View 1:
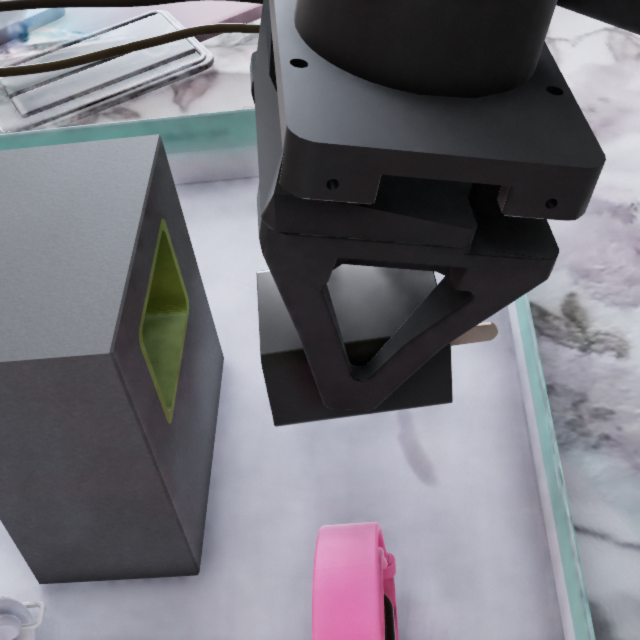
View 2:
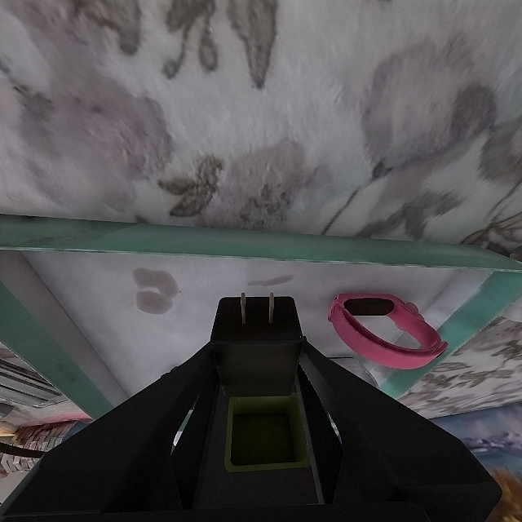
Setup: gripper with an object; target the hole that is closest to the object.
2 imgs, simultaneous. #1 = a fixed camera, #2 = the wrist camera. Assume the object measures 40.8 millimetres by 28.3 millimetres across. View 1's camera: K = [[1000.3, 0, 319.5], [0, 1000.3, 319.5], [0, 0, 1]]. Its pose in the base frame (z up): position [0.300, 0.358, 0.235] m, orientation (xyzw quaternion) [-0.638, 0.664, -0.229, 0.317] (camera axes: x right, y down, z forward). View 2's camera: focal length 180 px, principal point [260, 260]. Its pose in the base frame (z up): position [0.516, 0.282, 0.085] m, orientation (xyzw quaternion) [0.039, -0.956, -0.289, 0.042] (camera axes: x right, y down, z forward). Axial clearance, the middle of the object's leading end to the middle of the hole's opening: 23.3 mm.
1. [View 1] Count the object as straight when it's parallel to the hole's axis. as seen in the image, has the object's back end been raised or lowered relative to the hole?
it's been raised.
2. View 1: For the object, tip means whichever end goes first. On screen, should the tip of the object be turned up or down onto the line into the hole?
up
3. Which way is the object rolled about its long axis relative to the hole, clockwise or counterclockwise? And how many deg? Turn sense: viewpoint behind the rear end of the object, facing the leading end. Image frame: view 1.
2.2 deg clockwise
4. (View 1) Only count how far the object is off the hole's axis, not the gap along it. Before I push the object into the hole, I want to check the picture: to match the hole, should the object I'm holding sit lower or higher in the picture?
higher
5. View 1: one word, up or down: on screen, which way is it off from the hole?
down
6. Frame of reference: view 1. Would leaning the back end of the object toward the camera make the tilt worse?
No
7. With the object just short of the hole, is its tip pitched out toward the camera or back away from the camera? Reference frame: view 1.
Out toward the camera
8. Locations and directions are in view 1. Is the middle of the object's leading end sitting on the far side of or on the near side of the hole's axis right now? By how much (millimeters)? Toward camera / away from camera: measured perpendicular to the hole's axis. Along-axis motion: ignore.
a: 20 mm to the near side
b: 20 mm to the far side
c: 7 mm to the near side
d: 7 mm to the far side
b
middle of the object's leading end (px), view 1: [264, 347]
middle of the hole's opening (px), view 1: [166, 319]
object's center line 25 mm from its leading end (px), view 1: [349, 336]
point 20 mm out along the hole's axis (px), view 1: [238, 313]
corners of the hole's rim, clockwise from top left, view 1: [163, 225], [187, 305], [170, 416], [140, 335]
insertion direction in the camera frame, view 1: [-0.99, 0.08, 0.10]
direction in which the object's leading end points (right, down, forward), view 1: [-0.99, 0.14, 0.02]
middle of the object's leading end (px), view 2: [257, 370]
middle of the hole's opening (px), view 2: [267, 426]
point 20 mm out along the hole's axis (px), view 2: [271, 414]
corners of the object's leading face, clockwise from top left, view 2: [229, 350], [286, 349], [293, 396], [222, 397]
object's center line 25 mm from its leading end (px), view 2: [257, 348]
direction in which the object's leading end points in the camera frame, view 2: [0.00, 0.84, 0.54]
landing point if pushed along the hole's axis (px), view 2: [254, 387]
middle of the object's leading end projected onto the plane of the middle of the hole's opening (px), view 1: [186, 354]
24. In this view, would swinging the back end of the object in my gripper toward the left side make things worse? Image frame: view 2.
Yes
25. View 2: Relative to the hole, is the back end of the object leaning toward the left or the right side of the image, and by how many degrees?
Toward the left side, 5.7 degrees
